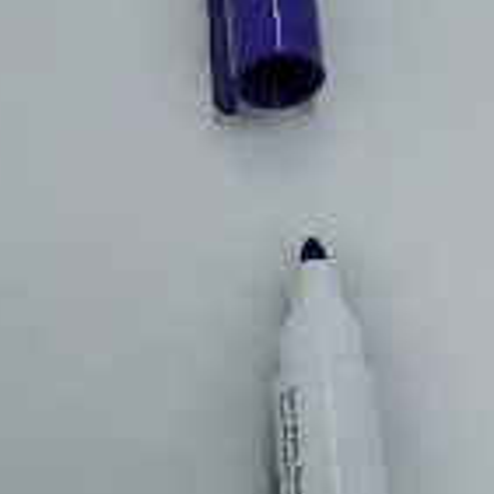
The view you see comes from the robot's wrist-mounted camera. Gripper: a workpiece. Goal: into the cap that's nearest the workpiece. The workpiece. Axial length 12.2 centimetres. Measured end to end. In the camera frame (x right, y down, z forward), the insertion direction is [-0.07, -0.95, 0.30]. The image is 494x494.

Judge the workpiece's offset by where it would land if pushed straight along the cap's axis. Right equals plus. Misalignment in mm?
3 mm
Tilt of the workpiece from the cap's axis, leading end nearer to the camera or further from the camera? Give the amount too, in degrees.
12° further
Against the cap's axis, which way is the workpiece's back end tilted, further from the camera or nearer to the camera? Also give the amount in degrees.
12° nearer
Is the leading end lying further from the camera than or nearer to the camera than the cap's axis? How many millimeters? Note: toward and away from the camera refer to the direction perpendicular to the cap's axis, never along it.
3 mm further
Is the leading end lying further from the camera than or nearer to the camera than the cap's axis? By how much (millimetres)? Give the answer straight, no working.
3 mm further
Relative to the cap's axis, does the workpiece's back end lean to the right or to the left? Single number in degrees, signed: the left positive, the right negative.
+1
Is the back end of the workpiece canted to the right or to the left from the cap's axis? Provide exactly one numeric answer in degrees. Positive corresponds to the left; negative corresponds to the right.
+1
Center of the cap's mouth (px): (279, 81)
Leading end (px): (311, 238)
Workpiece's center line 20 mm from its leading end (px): (320, 338)
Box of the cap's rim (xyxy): [240, 55, 318, 106]
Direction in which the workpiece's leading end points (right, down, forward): [-0.03, -0.87, 0.49]
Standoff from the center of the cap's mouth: 28 mm
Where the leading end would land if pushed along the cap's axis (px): (296, 92)
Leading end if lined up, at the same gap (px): (293, 230)
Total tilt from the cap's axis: 12°
